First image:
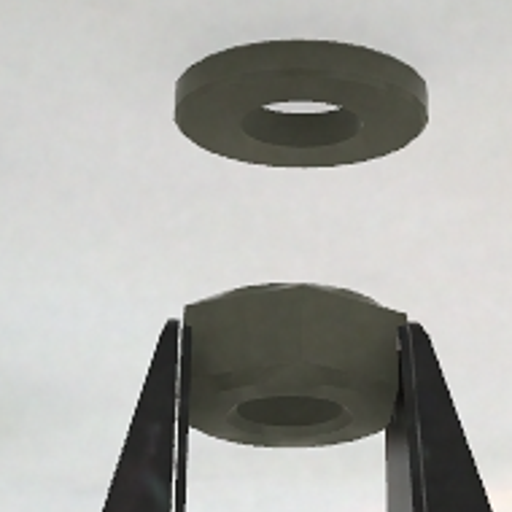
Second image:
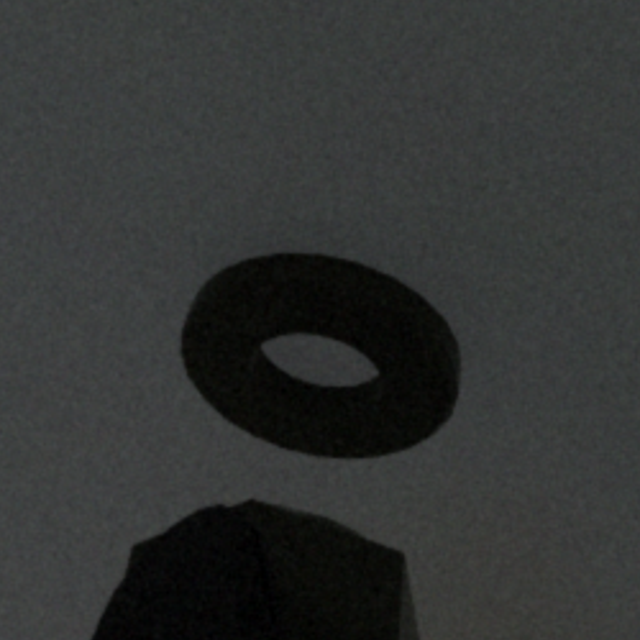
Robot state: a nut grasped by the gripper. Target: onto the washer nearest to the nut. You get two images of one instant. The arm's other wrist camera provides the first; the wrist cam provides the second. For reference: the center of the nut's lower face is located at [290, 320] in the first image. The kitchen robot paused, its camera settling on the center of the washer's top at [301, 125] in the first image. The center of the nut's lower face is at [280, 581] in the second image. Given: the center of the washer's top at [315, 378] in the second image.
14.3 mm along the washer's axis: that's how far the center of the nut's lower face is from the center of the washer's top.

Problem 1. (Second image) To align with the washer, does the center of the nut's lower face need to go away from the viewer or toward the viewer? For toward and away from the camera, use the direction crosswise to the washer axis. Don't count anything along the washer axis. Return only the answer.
away
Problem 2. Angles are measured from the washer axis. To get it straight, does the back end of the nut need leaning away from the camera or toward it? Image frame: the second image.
Away from the camera
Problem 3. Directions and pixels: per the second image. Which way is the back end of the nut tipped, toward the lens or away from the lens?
Toward the lens
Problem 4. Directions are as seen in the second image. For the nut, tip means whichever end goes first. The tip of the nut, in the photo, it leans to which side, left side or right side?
left
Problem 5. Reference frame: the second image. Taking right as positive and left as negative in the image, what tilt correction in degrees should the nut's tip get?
3°
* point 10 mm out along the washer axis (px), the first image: [300, 264]
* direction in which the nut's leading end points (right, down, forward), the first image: [-0.01, -0.88, 0.47]
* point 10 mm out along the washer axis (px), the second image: [283, 522]
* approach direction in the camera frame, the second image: [0.21, -0.63, 0.74]
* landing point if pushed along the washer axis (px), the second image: [326, 364]
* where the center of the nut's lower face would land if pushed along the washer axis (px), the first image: [292, 116]
